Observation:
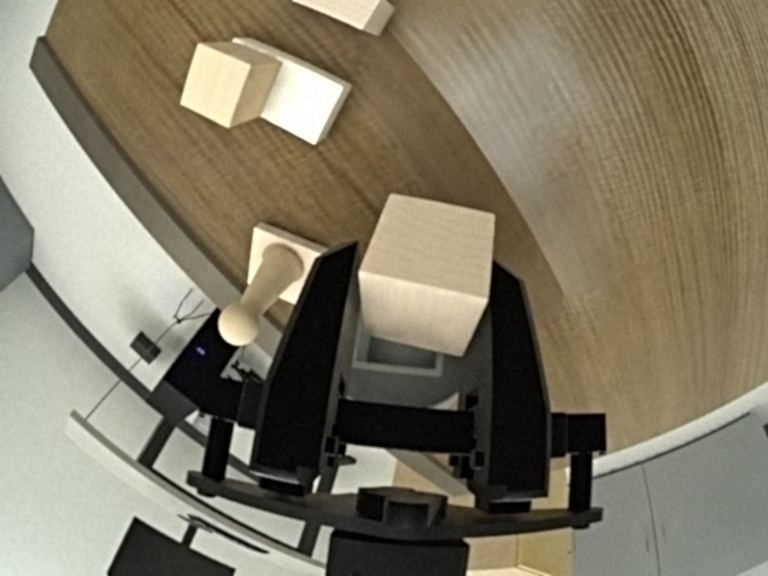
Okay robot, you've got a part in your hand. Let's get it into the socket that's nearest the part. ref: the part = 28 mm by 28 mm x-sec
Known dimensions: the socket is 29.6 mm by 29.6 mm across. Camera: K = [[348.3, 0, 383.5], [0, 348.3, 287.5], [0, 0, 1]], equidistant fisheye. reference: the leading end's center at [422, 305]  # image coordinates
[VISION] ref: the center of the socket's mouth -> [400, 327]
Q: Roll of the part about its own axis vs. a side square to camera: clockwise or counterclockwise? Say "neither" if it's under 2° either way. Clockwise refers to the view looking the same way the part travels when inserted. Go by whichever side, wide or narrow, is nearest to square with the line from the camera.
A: Clockwise
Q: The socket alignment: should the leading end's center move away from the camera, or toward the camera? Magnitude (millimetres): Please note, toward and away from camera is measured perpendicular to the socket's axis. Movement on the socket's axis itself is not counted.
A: Away, 5.4 mm
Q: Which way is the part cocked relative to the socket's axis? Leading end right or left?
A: Left
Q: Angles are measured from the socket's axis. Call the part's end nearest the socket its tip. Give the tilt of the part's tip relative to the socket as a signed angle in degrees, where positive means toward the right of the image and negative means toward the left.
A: -10°
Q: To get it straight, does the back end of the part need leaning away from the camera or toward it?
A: Toward the camera
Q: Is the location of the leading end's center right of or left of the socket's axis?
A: Right
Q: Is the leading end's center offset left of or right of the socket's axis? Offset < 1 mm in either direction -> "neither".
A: Right
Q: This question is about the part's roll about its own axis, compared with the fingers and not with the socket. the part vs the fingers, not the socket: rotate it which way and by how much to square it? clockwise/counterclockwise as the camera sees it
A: counterclockwise, 9°
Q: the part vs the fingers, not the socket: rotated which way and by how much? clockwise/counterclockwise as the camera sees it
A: clockwise, 9°
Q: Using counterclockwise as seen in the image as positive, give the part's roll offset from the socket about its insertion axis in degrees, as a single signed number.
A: -6
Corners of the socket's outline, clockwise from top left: [368, 289], [442, 294], [435, 369], [355, 361]
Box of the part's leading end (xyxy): [363, 260, 474, 357]
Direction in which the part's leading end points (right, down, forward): [0.00, 0.58, 0.81]
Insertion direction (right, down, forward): [0.15, 0.43, 0.89]
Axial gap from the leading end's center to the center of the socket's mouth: 29.1 mm
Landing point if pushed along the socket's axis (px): [426, 335]
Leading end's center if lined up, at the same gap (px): [389, 295]
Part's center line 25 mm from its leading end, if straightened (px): [417, 263]
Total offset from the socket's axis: 10.5 mm
